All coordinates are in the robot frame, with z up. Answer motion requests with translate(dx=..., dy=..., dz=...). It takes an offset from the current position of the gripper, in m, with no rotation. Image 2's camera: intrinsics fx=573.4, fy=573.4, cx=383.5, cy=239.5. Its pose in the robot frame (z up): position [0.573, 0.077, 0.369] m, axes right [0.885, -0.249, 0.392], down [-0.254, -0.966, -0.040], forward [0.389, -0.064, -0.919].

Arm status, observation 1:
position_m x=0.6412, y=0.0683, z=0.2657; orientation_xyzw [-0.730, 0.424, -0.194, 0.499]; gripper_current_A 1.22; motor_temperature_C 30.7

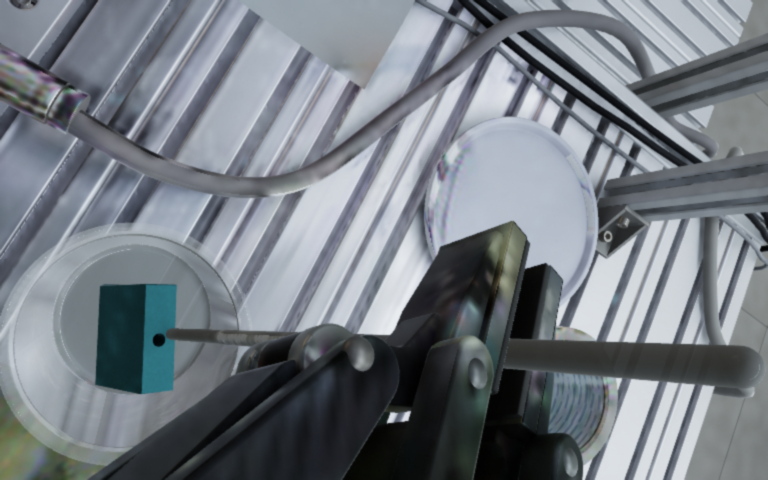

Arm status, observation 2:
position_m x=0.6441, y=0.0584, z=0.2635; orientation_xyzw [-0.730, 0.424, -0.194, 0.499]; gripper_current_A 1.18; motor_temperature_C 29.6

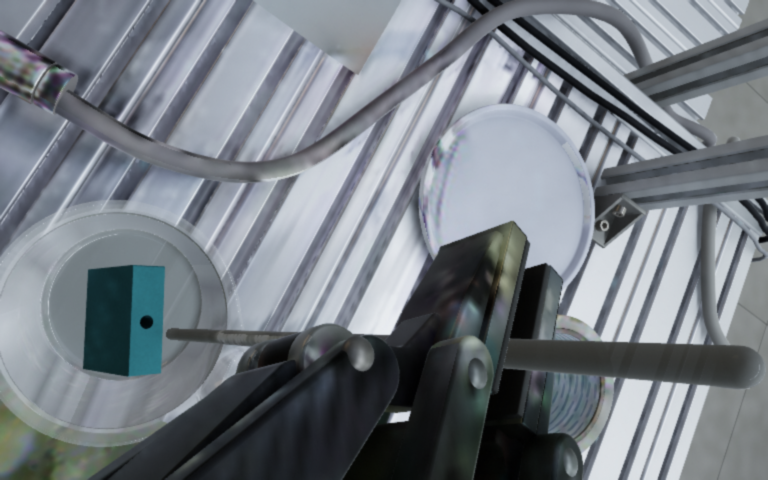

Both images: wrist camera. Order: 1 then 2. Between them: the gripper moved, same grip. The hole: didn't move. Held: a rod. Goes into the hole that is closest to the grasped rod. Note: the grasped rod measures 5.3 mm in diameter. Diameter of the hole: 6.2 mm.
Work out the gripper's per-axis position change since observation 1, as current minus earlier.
x=0.0029, y=-0.0099, z=-0.0022
